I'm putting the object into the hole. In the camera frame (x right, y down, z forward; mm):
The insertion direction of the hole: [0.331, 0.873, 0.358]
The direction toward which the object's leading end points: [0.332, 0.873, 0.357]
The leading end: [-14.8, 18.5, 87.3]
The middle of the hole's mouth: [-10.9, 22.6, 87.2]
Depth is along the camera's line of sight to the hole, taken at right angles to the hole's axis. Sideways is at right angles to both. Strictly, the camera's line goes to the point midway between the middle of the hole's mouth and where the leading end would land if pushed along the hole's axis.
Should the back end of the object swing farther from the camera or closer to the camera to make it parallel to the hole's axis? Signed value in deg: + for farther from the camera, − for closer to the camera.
0

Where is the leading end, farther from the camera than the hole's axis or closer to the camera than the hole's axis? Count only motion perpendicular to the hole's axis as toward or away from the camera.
Farther

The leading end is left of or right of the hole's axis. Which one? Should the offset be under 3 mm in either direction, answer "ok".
ok
